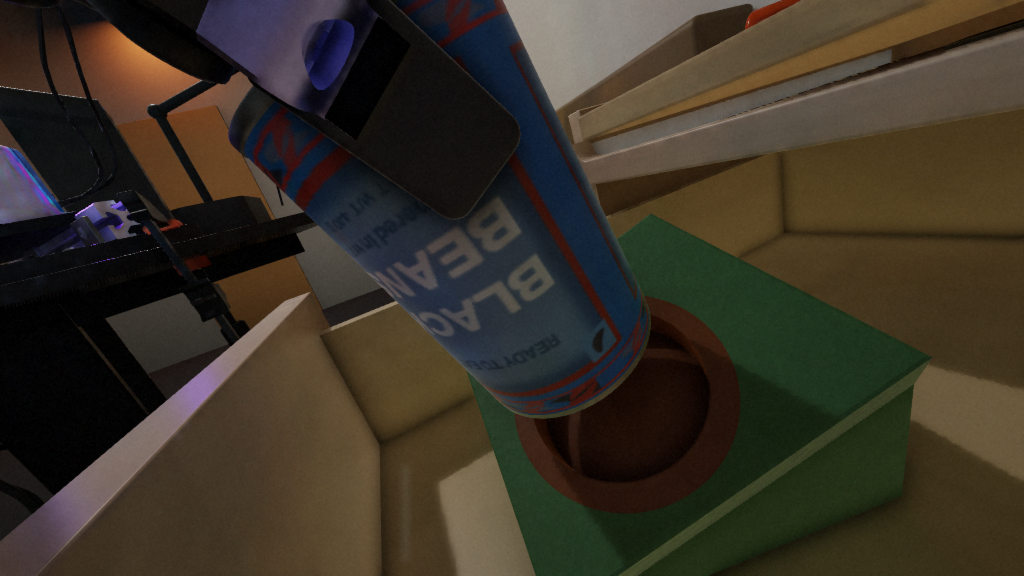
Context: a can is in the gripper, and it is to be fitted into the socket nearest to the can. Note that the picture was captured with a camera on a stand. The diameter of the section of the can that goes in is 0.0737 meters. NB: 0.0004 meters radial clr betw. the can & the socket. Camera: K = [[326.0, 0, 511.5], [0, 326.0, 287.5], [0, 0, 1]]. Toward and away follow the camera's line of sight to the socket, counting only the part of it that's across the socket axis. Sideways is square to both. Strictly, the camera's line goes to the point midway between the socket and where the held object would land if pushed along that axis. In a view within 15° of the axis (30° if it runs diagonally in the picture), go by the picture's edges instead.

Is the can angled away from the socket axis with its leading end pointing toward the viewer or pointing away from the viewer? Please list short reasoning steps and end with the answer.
If it were straight, the can would be seen about 39° from end-on
It's seen about 49° from end-on
Its rear end leans 49 - 39 = 10° away from the viewer, so its leading end points toward the viewer
Final answer: Toward
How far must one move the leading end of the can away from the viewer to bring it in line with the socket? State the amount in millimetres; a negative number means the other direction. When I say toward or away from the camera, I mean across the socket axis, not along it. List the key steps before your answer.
Leading end at [561, 337], socket at [608, 382]
Gap along the axis ≈ 22.5 mm
Pushed straight in, it lands at [580, 361]
Its miss has a component of 33.8 px away from the viewer
Scale that way ≈ 2.03 px/mm
Offset = 33.8 / 2.03 = 16.7 mm
Final answer: -16.7
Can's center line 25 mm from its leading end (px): [532, 296]
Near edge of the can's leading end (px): [606, 397]
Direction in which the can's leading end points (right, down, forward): [0.53, 0.70, 0.48]
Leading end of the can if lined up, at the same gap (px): [590, 358]
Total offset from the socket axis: 17.1 mm
